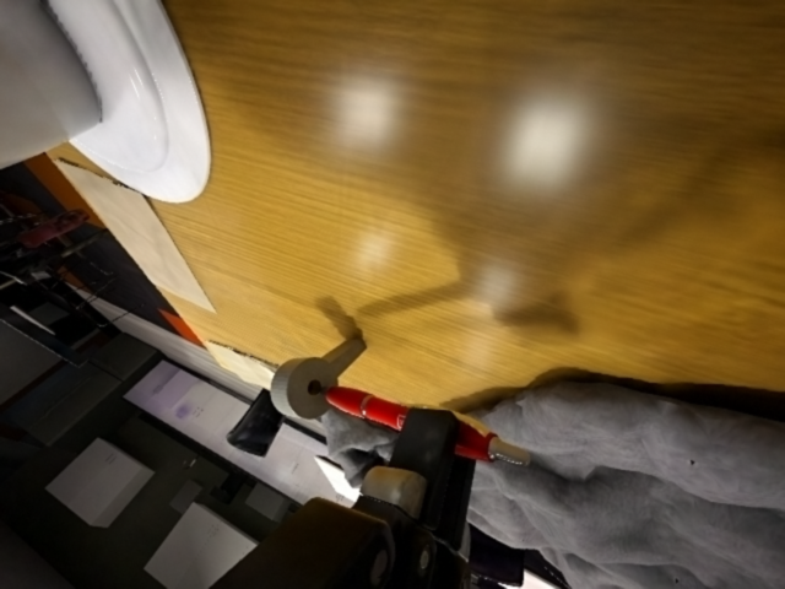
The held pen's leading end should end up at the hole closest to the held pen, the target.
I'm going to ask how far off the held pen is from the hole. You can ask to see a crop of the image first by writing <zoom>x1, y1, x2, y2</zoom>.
<zoom>260, 310, 390, 440</zoom>
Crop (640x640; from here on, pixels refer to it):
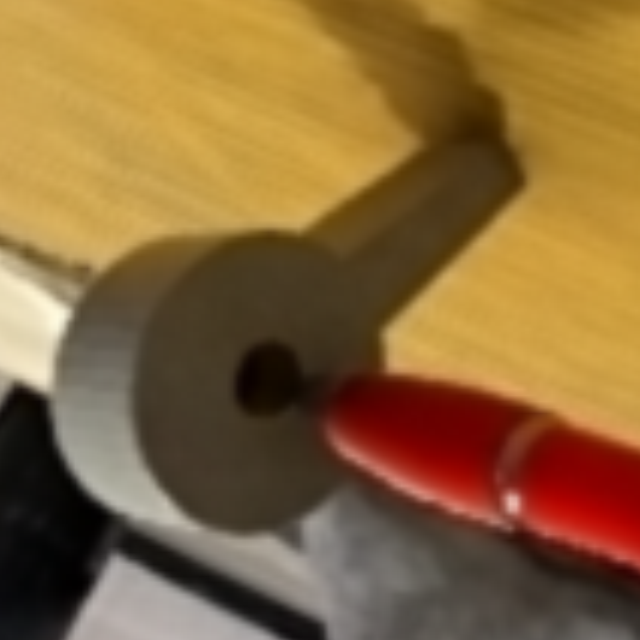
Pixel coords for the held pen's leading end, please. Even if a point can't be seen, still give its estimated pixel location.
(303, 393)
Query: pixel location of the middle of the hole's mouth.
(268, 379)
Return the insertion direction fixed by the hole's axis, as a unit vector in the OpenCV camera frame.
[-0.73, 0.16, 0.66]
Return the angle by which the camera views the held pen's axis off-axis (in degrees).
32
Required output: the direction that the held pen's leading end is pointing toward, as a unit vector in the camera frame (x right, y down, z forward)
[-0.68, 0.07, 0.73]
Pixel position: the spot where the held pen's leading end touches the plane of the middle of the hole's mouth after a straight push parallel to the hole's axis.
(255, 388)
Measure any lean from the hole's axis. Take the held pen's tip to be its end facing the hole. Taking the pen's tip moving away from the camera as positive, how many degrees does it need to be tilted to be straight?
-3°
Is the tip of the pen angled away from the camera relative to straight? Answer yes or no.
yes
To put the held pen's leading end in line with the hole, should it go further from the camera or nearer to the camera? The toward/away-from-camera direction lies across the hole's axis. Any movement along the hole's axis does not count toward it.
further
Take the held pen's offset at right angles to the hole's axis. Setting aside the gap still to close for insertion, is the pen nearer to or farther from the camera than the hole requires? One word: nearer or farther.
nearer
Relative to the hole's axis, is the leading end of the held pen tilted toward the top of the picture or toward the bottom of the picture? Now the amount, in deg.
6° up
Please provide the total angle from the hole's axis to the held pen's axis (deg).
7
